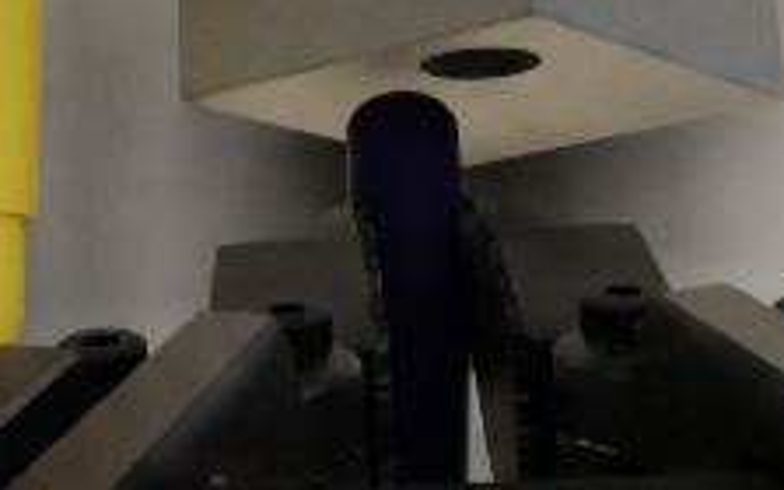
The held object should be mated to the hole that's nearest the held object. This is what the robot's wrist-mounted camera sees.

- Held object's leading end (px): (401, 122)
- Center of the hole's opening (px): (480, 63)
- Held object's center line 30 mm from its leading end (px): (417, 389)
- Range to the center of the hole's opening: 23.5 cm
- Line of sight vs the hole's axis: 75°
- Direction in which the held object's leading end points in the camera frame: [-0.03, -0.70, 0.71]
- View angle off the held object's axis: 52°
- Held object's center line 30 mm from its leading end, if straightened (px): (417, 435)
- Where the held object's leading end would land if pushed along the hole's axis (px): (398, 74)

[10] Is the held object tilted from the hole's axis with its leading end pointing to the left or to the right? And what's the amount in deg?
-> Left, 1°

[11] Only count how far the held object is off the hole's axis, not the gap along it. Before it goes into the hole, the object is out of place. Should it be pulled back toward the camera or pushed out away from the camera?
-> Pulled back

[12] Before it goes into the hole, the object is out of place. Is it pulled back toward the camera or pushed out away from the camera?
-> Pushed out

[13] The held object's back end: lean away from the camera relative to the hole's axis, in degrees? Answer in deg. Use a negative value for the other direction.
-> -24

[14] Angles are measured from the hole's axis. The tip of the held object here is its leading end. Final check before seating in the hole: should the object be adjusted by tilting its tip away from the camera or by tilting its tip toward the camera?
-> It should be adjusted by tilting its tip 24° toward the camera.

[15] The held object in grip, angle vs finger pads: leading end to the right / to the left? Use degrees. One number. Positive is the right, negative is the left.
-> 1
